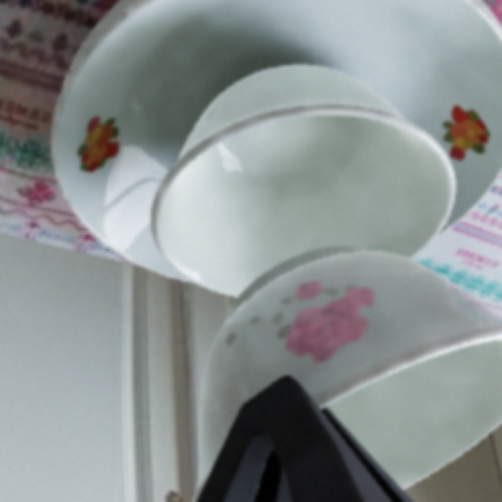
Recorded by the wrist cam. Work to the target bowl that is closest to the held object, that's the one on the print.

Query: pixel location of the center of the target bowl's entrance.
[307, 222]
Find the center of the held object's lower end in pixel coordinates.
[305, 305]
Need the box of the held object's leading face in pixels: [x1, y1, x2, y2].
[223, 245, 382, 356]
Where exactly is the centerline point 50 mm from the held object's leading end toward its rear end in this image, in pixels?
[375, 442]
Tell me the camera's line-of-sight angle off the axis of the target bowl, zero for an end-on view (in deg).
53°
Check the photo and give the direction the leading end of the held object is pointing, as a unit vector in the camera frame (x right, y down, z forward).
[-0.37, -0.72, 0.58]
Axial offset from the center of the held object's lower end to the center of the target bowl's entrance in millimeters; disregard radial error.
36 mm
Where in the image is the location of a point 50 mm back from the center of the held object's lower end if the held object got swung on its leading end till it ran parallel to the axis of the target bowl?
[328, 459]
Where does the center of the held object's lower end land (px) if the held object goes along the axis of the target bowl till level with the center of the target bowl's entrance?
[291, 216]
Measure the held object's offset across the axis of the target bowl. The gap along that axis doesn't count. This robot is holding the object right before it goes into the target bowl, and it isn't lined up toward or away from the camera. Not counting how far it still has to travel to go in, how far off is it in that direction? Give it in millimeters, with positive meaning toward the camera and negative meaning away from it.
+5 mm
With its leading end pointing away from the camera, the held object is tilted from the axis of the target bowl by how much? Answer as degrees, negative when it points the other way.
3
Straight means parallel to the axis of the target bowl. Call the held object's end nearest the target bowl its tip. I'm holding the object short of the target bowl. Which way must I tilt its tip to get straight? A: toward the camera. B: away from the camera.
A
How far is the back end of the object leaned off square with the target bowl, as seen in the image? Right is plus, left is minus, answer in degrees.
16°
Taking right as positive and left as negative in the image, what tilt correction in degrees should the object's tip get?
16°
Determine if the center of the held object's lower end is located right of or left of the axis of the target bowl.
left
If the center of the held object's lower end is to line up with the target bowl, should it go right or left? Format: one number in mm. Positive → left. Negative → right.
-5
